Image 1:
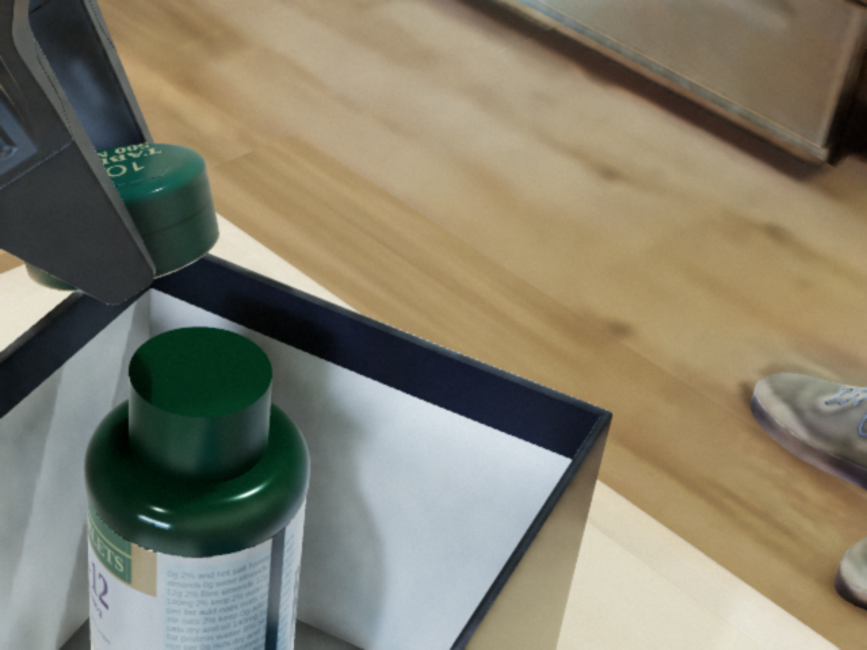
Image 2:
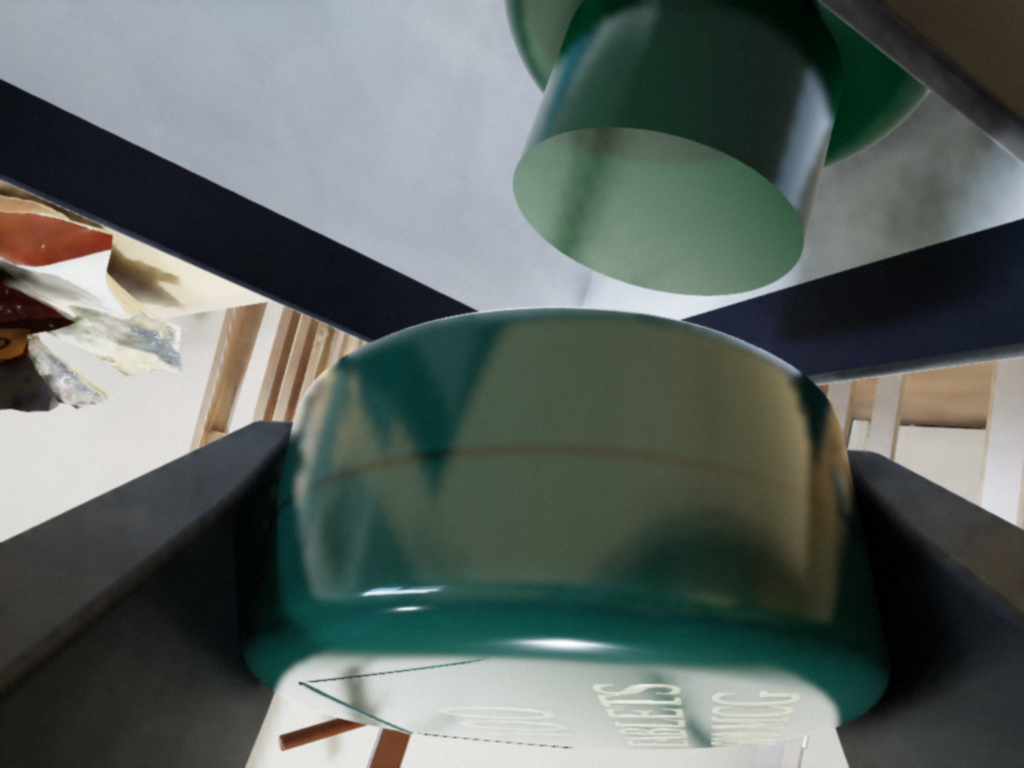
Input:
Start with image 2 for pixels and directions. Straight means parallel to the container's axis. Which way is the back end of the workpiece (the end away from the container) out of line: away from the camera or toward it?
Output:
Toward it
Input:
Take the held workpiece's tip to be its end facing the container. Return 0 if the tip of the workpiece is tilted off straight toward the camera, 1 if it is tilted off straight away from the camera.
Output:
1
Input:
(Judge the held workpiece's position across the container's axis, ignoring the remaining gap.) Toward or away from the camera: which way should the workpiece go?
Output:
Away from the camera
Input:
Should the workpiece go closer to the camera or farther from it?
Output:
Farther
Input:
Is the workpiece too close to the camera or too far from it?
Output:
Too close
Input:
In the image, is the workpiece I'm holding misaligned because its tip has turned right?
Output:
No
